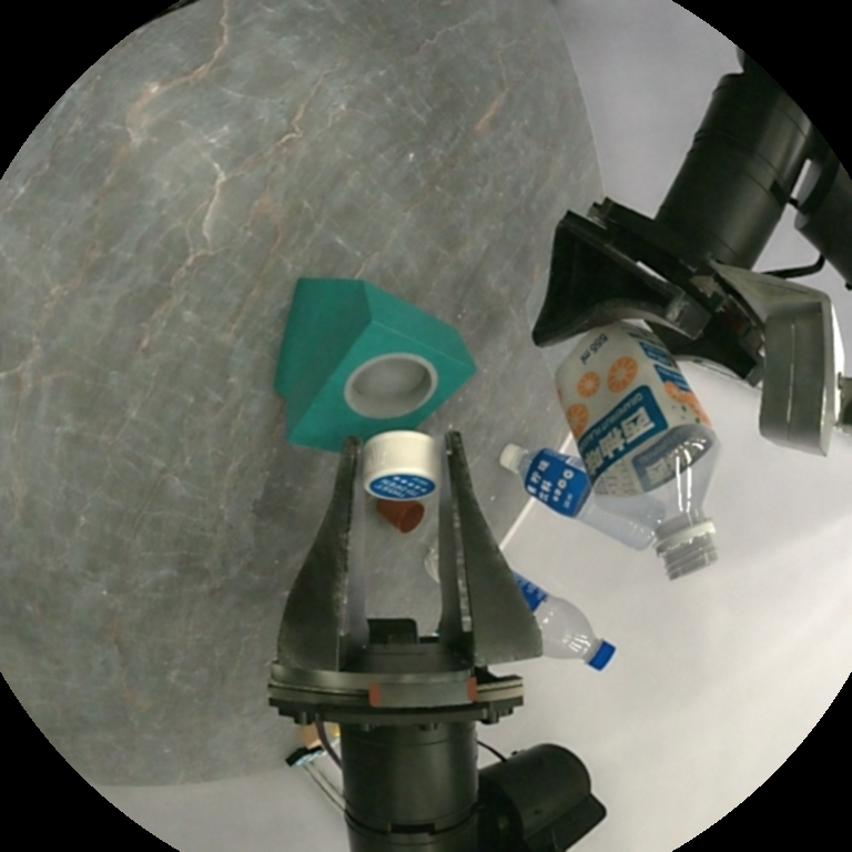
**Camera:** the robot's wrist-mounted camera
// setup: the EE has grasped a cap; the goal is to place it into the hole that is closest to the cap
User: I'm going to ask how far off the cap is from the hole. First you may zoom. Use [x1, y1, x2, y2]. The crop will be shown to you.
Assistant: [240, 330, 480, 570]
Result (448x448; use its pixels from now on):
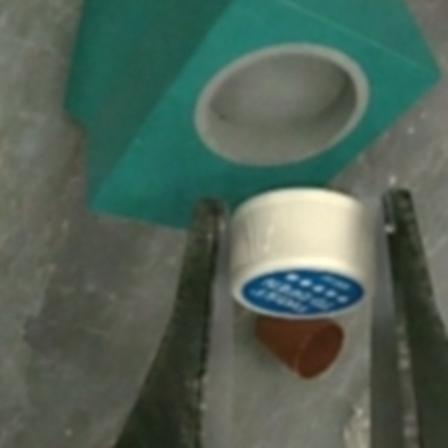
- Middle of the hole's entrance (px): [283, 110]
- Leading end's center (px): [302, 226]
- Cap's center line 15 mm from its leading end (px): [302, 291]
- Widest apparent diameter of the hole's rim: 153 px
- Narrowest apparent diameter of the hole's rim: 102 px
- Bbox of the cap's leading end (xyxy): [230, 188, 374, 257]
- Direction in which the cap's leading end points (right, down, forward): [-0.03, -0.84, 0.54]
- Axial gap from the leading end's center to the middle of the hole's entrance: 22.6 mm
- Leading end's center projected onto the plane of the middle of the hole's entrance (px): [282, 145]
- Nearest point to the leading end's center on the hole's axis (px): [304, 194]

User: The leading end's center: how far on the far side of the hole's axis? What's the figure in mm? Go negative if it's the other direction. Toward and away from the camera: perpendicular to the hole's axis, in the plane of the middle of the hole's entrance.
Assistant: 11.8

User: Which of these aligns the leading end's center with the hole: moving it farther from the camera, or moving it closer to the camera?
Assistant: Closer

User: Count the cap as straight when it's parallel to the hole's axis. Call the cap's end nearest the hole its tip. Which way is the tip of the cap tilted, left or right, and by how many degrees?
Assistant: Right, 12.6 degrees

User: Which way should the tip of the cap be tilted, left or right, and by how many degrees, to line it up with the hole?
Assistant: Left, 12.6 degrees
